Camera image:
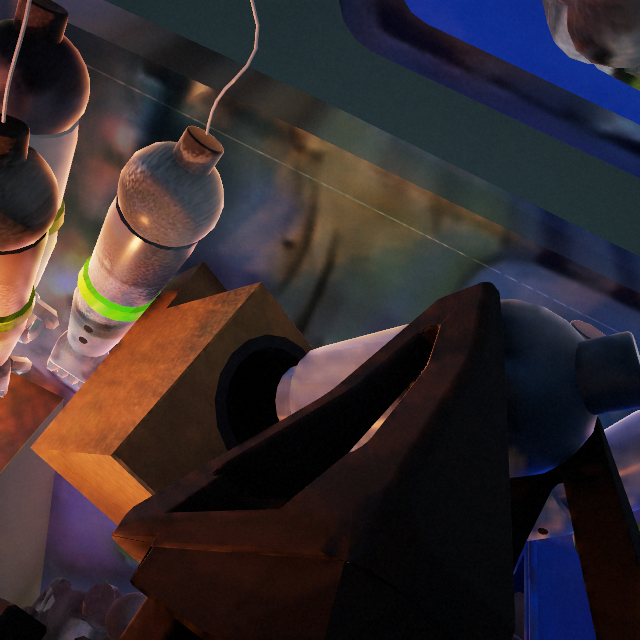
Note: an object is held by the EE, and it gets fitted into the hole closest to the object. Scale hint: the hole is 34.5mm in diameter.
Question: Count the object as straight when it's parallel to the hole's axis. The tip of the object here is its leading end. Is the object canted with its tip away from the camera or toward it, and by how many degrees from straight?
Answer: Tip toward the camera, 2°

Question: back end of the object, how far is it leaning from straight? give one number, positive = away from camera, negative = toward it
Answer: +2°

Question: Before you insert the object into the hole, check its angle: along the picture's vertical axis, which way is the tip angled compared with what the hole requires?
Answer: Down
